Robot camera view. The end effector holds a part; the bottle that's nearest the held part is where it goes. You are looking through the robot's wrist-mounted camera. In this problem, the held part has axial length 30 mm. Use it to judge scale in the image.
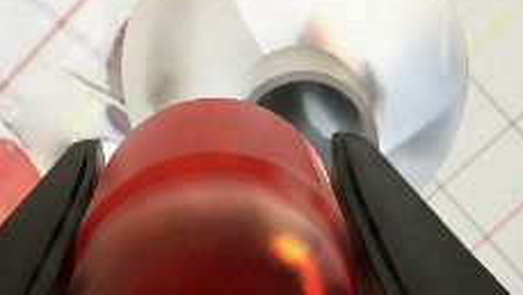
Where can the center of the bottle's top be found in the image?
(304, 143)

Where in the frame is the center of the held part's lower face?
(214, 211)

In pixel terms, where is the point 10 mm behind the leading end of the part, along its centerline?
(213, 249)

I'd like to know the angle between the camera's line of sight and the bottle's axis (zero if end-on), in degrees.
20

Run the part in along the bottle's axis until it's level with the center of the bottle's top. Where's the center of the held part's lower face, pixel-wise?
(225, 138)

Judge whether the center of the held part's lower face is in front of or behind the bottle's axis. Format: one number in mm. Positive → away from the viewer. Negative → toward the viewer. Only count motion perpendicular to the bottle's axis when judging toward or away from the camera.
-1

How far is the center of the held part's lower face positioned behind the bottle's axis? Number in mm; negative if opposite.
-1

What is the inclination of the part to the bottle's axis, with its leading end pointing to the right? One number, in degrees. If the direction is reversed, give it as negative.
-4

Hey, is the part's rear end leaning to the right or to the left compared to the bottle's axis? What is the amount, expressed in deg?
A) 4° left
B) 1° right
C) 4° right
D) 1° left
C

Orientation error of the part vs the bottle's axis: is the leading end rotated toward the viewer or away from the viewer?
Away

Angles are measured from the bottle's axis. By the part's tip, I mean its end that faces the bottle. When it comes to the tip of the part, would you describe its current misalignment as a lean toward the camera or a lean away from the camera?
Away

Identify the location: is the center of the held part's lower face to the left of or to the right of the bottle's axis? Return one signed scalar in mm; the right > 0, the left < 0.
-12
